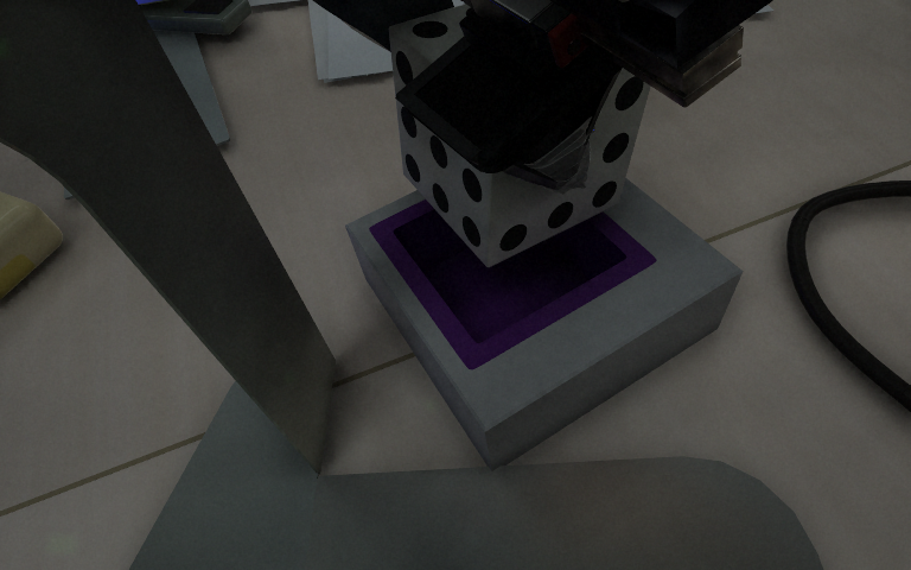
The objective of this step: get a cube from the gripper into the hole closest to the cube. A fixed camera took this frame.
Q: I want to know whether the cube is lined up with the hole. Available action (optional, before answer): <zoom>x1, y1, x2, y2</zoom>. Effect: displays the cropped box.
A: <zoom>350, 90, 740, 480</zoom>
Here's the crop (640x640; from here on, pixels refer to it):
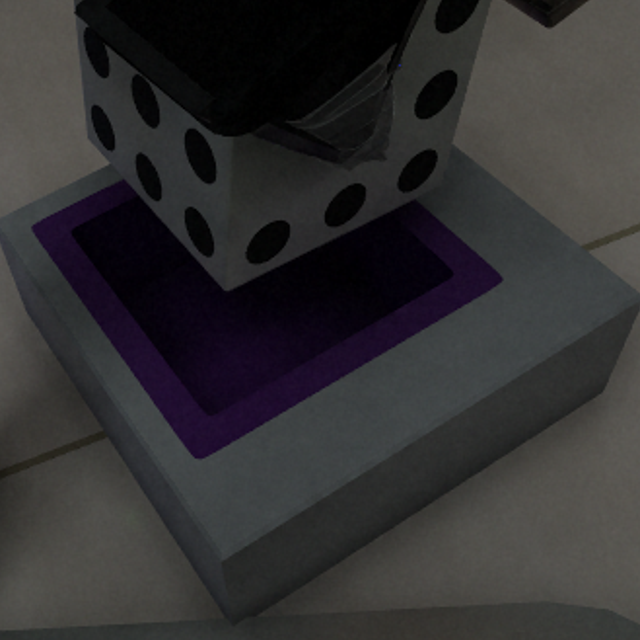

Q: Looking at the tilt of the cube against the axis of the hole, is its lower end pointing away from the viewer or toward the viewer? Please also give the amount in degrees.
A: 2 degrees toward

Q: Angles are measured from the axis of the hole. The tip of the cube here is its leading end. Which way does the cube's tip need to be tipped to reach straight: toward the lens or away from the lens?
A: Away from the lens, by 2°.

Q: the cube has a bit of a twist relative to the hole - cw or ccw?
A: ccw

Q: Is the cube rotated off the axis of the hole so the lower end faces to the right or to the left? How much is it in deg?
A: 6 degrees left

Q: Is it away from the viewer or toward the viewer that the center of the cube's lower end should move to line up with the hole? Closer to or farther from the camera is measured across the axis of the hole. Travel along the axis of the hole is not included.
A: Toward
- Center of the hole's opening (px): x=253, y=251
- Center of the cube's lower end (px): x=258, y=163
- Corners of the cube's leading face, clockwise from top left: x=85, y=139, x=285, y=59, x=442, y=188, x=225, y=295
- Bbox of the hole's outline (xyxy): [68, 119, 457, 418]
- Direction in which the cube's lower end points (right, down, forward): [0.01, 0.64, 0.77]
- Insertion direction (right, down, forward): [0.12, 0.61, 0.79]
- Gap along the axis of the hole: 8.0 mm
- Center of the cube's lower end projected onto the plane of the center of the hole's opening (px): x=260, y=189
